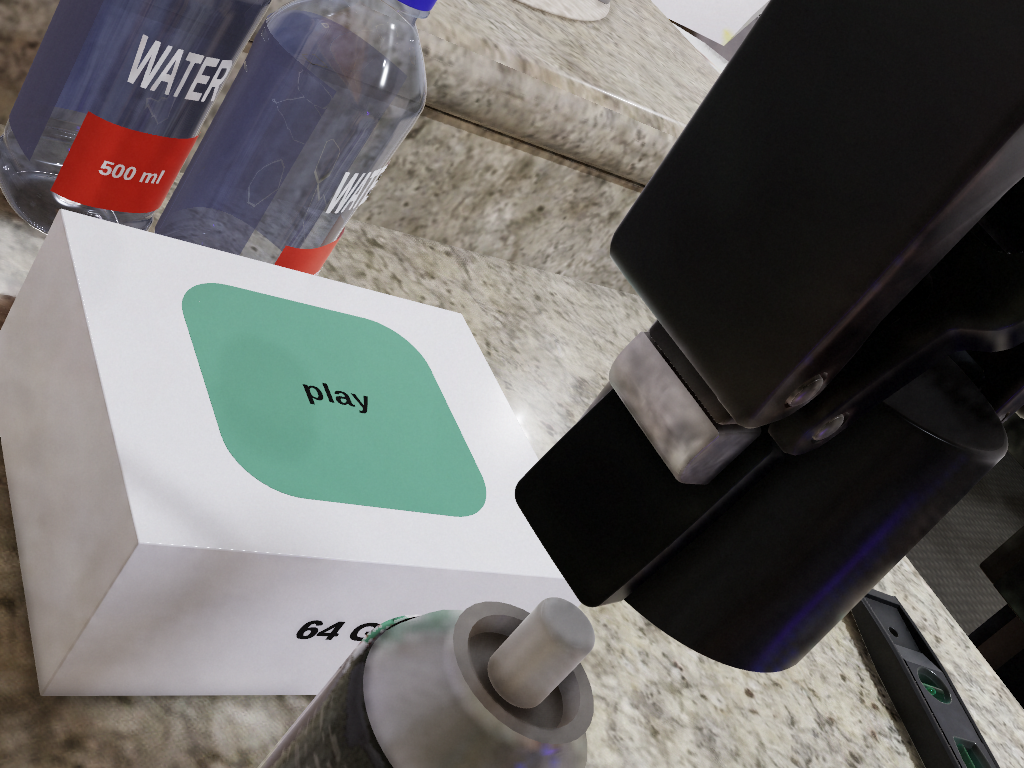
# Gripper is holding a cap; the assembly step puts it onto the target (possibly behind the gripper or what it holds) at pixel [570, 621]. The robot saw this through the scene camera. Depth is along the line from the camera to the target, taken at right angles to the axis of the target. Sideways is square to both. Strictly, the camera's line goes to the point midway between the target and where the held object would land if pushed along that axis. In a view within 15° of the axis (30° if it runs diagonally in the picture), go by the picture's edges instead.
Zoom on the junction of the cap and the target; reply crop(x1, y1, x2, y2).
crop(510, 288, 990, 768)
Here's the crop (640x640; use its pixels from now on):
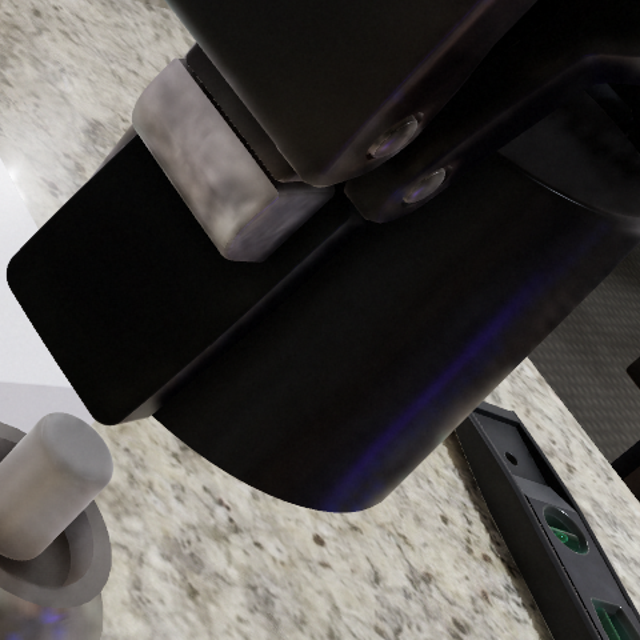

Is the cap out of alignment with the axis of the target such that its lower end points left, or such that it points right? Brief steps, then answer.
Lower end at (227, 343)
10 mm back along its center line: (276, 287)
If it were straight, that would be at (279, 290)
The difference has a component of 4.1 px left
At about 8.51 px/mm, that's 4.1 / 8.51 = 0.5 mm
Its back end leans asin(0.5 / 10) = 3° that way, so its lower end points right
So: Right

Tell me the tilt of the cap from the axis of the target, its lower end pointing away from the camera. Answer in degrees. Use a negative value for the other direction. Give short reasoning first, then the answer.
If it were straight, the cap would be seen about 62° from end-on
It's seen about 63° from end-on
Its back end leans 63 - 62 = 1° away from the camera, so its lower end points toward the camera
So: -1

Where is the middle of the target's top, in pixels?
(80, 444)

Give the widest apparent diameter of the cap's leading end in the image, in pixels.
429

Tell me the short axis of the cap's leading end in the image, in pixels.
190

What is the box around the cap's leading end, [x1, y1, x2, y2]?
[51, 197, 398, 513]

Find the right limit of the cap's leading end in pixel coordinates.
(393, 488)

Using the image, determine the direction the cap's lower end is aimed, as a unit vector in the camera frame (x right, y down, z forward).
[-0.52, 0.73, 0.43]

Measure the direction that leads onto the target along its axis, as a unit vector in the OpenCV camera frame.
[-0.55, 0.70, 0.46]

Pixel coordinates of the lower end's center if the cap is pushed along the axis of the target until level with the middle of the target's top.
(112, 463)

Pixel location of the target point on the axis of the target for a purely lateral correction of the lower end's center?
(194, 323)
